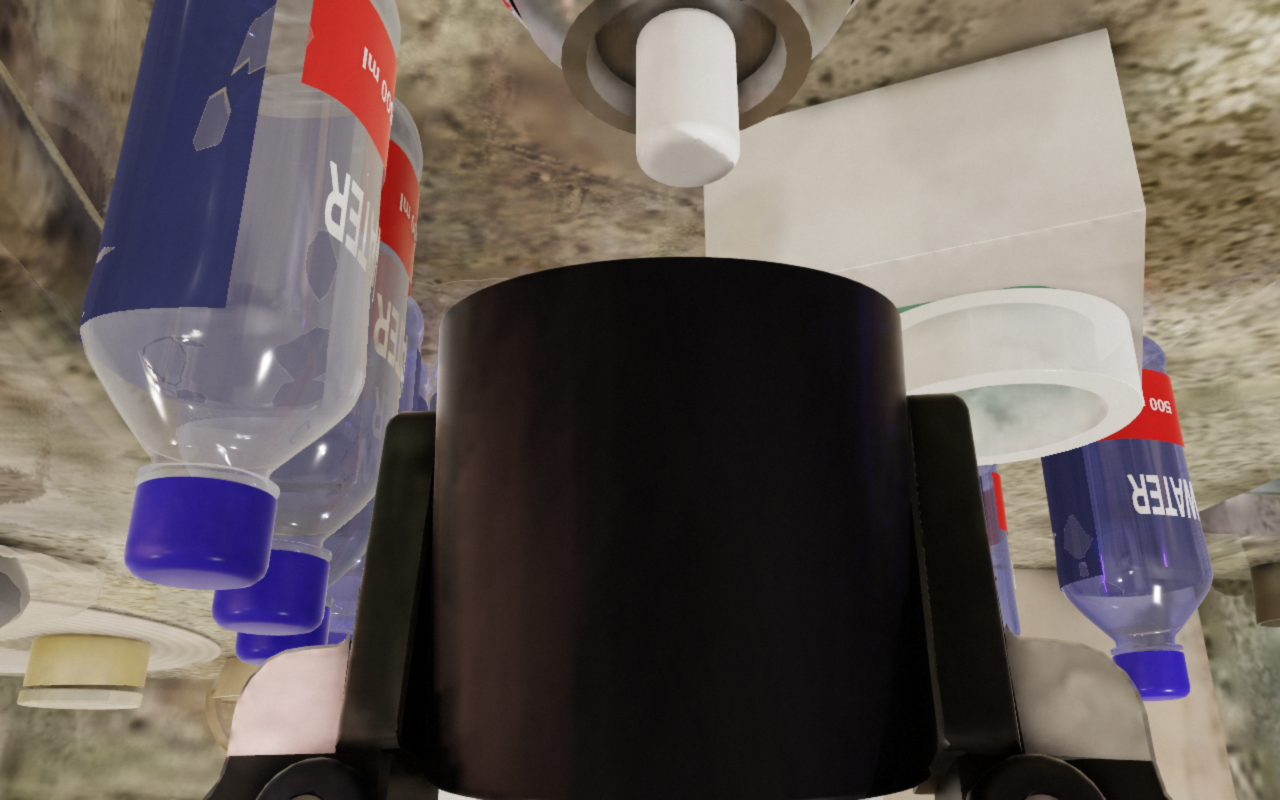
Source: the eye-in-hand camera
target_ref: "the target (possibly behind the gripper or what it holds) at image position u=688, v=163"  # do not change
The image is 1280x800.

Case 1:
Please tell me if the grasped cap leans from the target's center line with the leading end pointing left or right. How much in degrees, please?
0 degrees
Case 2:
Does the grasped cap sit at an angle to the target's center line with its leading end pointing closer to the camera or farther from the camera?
closer
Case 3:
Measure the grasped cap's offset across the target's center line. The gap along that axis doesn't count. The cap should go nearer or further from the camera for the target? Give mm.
Nearer, 6 mm.
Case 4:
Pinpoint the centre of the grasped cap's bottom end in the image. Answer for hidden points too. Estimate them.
(668, 336)
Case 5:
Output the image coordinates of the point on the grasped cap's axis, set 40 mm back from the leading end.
(676, 702)
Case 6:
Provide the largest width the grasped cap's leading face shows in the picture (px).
460 px
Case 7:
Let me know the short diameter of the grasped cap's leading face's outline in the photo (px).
136 px
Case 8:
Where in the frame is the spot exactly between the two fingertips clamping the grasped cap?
(675, 417)
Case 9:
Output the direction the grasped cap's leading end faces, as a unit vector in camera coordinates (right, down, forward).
[-0.01, -0.97, 0.23]
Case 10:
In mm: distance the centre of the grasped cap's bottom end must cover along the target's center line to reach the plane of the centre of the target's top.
19 mm
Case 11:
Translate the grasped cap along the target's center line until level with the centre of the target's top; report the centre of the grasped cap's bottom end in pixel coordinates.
(667, 193)
